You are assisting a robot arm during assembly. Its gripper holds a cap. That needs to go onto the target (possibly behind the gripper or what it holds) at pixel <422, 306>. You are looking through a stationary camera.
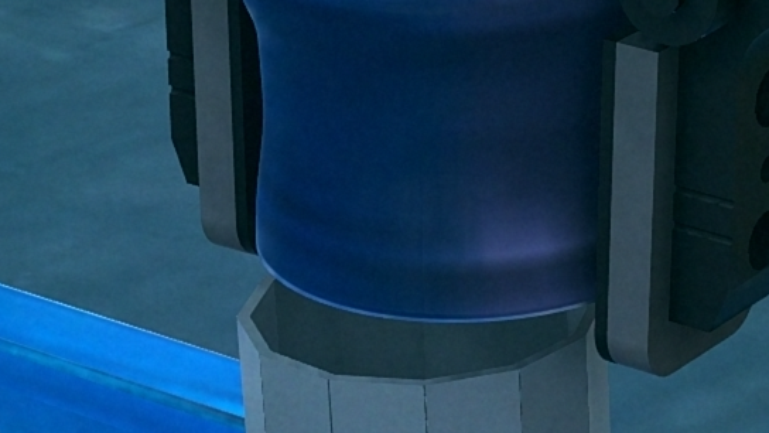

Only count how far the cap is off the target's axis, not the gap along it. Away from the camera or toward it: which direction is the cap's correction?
Away from the camera.
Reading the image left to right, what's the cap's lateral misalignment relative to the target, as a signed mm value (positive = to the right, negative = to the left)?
+5.8 mm
